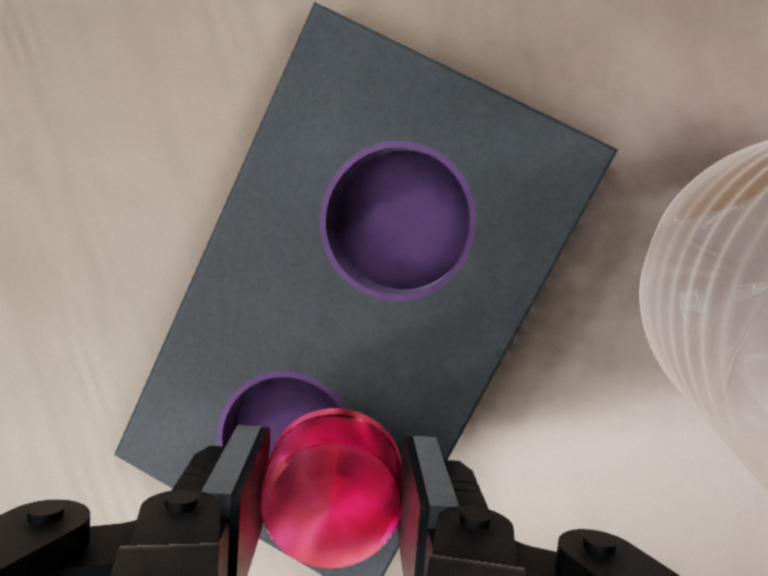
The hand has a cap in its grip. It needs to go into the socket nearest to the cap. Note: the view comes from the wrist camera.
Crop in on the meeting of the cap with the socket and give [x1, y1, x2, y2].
[160, 106, 630, 576]
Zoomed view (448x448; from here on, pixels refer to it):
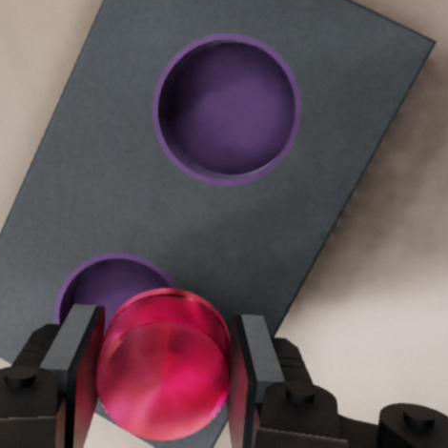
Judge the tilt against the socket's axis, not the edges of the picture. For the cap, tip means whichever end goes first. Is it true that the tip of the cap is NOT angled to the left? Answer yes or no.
no
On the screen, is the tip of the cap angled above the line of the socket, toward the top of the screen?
Yes
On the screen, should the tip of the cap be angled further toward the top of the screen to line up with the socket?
No
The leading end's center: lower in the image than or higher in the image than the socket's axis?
Lower
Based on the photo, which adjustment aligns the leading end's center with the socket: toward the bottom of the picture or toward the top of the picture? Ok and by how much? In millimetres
Up, 2.2 mm
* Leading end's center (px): (167, 346)
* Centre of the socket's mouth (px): (120, 322)
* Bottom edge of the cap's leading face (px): (167, 403)
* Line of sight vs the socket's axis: 26 degrees
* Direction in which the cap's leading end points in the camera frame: [-0.02, -0.23, 0.97]
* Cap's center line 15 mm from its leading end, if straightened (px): (150, 372)
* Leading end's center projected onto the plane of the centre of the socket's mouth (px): (175, 333)
